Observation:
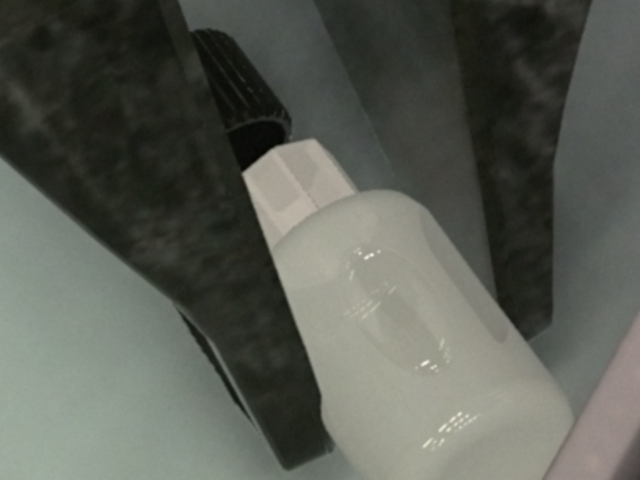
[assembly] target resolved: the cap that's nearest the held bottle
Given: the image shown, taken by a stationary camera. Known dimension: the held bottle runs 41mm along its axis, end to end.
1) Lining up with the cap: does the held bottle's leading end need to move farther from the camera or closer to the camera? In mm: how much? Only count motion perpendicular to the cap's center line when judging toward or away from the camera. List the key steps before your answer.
Leading end at x=279, y=183, cap at x=228, y=164
Gap along the axis ≈ 8.4 mm
Pushed straight in, it lands at x=235, y=120
Its miss has a component of 32.0 px closer to the camera
Scale that way ≈ 4.06 px/mm
Offset = 32.0 / 4.06 = 7.9 mm
Final answer: farther, 7.9 mm
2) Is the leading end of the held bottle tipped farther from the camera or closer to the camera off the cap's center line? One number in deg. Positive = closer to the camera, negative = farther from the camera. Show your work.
Leading end at x=279, y=183
30 mm back along its center line: x=432, y=393
If it were straight, that would be at x=439, y=413
The difference has a component of 17.0 px closer to the camera
At about 3.68 px/mm, that's 17.0 / 3.68 = 4.6 mm
Its back end leans asin(4.6 / 30) = 9° that way, so its leading end points farther from the camera
Final answer: -9
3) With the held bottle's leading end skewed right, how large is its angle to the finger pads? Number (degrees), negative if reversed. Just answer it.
0
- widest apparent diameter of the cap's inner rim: 135 px
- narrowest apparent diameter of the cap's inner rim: 55 px
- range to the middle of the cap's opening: 57.5 cm
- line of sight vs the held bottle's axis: 57°
